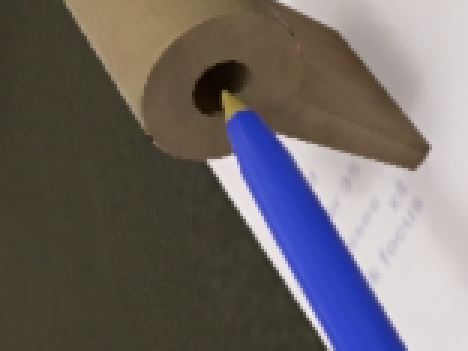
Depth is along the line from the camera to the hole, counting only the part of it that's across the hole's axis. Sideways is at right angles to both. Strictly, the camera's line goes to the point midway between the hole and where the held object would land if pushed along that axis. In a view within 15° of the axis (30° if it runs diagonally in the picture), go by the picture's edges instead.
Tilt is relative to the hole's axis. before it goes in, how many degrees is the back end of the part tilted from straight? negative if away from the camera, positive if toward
+5°
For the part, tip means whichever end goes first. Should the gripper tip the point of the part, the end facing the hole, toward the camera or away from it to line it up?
Toward the camera
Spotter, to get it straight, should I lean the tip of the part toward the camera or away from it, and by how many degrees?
Toward the camera, 5°
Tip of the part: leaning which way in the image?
Right
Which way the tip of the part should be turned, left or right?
It should be turned to the left.
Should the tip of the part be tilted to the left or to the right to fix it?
The tip should be tilted to the left.
